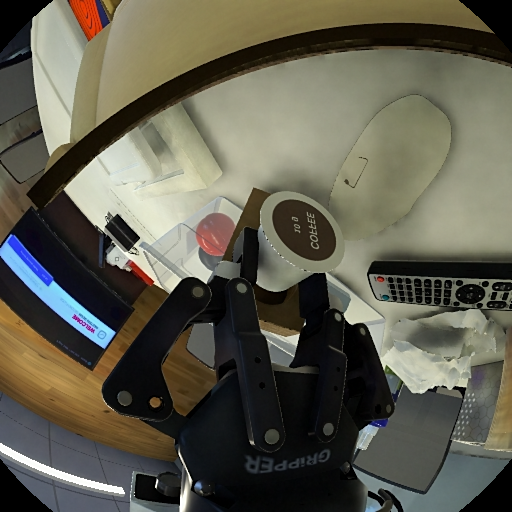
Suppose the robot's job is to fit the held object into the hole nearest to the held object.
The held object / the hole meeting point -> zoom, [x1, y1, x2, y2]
[180, 190, 330, 340]
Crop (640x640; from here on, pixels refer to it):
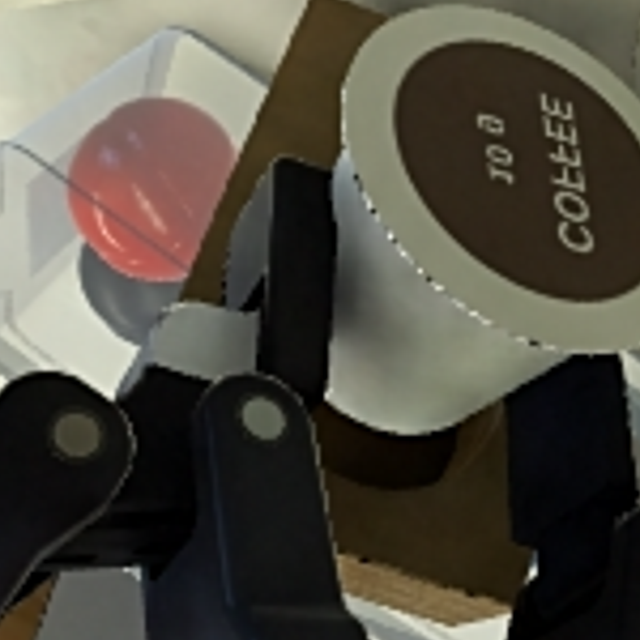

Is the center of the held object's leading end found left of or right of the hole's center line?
left

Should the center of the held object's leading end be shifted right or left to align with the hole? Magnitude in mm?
right, 4.8 mm

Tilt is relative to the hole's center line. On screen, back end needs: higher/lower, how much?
Lower, 6°
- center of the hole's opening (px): (390,370)
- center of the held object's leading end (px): (391,325)
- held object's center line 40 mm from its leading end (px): (520,182)
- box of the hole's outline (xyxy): [269, 260, 504, 490]
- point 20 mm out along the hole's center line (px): (422,329)
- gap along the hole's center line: 19.3 mm
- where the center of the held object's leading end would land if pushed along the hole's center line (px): (363,365)
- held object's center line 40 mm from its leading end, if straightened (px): (473,203)
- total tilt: 11°
